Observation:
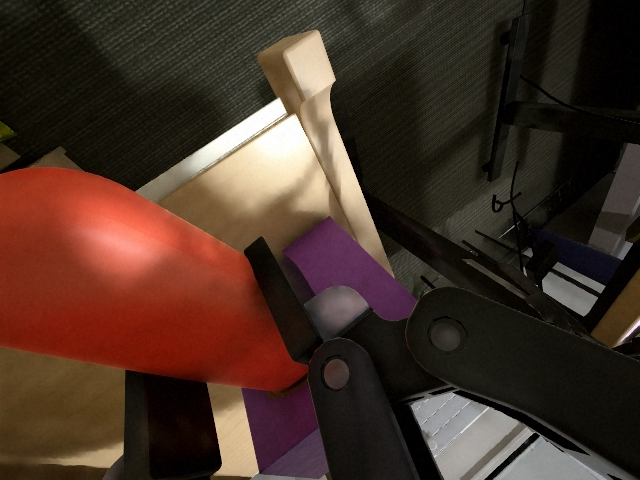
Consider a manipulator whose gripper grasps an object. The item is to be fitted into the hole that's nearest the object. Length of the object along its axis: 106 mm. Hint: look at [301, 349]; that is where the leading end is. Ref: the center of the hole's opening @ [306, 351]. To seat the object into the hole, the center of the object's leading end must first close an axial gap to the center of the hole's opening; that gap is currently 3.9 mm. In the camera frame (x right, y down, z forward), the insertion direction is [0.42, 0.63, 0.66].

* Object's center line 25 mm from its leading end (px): [269, 337]
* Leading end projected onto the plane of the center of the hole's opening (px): [305, 352]
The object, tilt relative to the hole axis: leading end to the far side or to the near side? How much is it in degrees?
Far side, 6°
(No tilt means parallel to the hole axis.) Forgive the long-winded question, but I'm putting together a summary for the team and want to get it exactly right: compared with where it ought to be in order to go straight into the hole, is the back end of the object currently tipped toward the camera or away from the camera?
Toward
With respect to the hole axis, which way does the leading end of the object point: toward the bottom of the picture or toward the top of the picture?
Up
